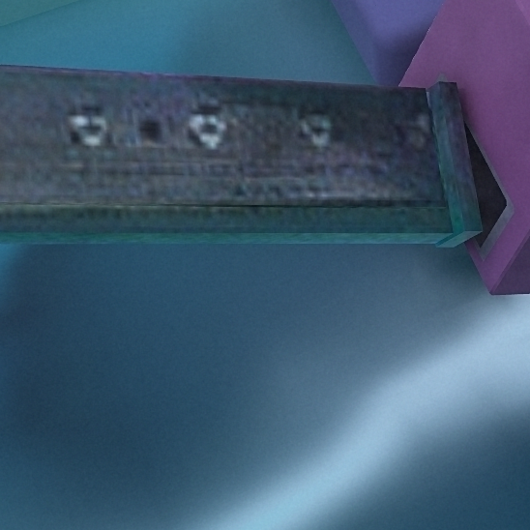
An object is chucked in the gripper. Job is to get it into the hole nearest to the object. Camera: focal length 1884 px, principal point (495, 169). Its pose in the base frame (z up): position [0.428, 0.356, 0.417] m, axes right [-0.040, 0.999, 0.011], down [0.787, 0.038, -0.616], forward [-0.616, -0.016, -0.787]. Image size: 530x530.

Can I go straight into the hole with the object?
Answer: Not yet. Turn the object 24° counterclockwise, as seen from its rear end. Then push it straight in.
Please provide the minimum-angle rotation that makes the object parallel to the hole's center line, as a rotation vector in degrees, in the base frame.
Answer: [1, 1, 0]
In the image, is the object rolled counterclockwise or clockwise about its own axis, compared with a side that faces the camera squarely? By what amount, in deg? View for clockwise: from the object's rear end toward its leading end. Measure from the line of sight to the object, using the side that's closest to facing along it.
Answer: 20° counterclockwise
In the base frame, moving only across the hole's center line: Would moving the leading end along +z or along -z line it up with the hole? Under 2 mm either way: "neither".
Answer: neither
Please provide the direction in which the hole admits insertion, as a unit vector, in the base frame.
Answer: [-0.38, 0.82, -0.44]
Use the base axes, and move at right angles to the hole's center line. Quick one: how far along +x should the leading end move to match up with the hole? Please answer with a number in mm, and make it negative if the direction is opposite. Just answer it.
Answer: 0
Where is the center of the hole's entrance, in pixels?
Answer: (462, 164)
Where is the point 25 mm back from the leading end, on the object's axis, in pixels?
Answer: (372, 161)
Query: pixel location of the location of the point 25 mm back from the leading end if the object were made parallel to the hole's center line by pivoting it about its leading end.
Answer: (370, 163)
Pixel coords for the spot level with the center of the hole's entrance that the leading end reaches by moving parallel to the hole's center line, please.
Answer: (462, 164)
